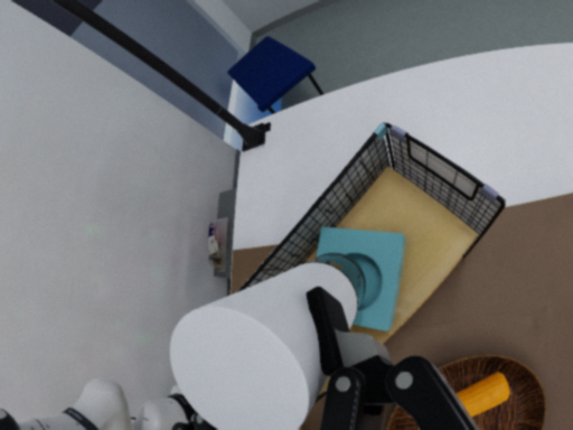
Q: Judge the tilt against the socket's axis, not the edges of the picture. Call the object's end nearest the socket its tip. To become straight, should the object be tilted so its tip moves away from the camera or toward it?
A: It should be tilted so its tip moves toward the camera.
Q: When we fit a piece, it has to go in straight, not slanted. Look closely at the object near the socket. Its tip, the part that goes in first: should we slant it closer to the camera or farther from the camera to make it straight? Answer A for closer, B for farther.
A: A
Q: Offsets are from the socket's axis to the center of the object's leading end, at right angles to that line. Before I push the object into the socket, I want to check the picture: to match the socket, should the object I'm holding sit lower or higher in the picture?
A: higher
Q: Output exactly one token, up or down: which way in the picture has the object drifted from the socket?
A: down
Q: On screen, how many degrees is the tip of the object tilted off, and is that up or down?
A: 13°, up
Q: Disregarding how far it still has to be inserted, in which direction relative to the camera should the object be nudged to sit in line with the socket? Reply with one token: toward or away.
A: toward
